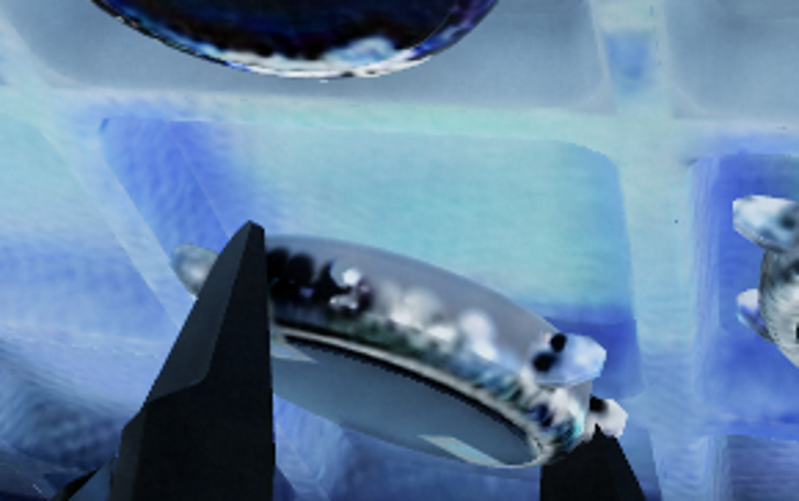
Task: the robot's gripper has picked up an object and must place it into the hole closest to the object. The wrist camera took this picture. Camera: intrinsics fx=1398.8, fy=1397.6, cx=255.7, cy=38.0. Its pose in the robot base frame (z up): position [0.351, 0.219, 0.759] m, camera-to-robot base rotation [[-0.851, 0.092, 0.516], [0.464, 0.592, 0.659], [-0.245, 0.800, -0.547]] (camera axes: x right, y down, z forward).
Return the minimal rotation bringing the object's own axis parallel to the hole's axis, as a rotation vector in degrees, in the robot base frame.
[4, -9, 0]
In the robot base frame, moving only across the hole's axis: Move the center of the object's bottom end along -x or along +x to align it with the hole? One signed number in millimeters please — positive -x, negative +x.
-3.5
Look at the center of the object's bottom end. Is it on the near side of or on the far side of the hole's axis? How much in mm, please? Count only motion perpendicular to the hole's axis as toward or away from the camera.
0.9 mm to the near side
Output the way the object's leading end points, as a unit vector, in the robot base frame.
[-0.15, -0.07, -0.99]
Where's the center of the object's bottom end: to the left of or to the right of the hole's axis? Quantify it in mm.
3.5 mm right
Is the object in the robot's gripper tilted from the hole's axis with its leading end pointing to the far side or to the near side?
Near side
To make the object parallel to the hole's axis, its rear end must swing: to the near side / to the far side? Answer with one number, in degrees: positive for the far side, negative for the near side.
-8
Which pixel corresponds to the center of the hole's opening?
[383, 271]
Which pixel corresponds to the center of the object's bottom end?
[407, 302]
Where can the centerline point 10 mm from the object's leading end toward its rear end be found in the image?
[381, 384]
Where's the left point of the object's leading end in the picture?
[239, 246]
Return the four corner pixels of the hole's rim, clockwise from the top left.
[70, 111], [619, 149], [650, 408], [227, 352]
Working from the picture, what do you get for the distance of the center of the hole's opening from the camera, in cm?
16.9 cm
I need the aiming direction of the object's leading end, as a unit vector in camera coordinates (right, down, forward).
[0.34, -0.85, 0.41]
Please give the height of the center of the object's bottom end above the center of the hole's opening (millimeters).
3.7
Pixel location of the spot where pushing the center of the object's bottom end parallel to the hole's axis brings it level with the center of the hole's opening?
[413, 274]
